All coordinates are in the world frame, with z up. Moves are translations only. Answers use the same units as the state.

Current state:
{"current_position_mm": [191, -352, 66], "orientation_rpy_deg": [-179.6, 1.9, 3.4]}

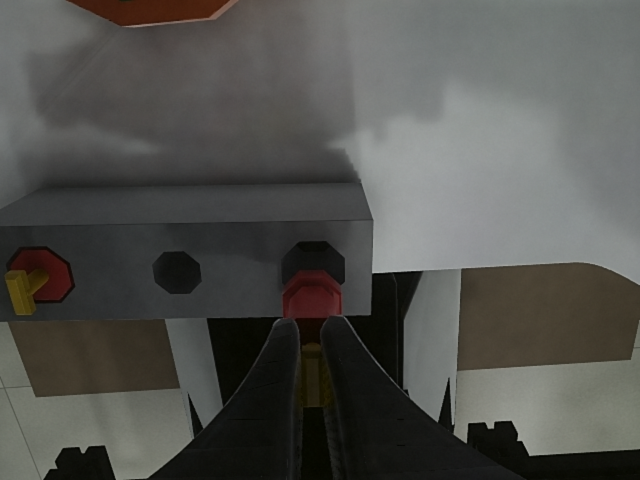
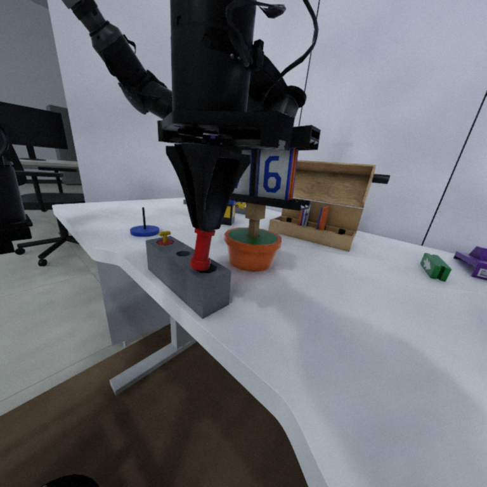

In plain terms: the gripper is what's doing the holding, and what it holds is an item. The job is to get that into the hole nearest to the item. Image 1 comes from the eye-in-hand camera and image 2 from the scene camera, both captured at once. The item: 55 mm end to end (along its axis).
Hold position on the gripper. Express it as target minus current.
[0, 0, 0]
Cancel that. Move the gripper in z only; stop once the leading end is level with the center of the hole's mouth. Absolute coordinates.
[191, -352, 63]
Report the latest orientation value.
[-179.6, 1.9, 3.4]
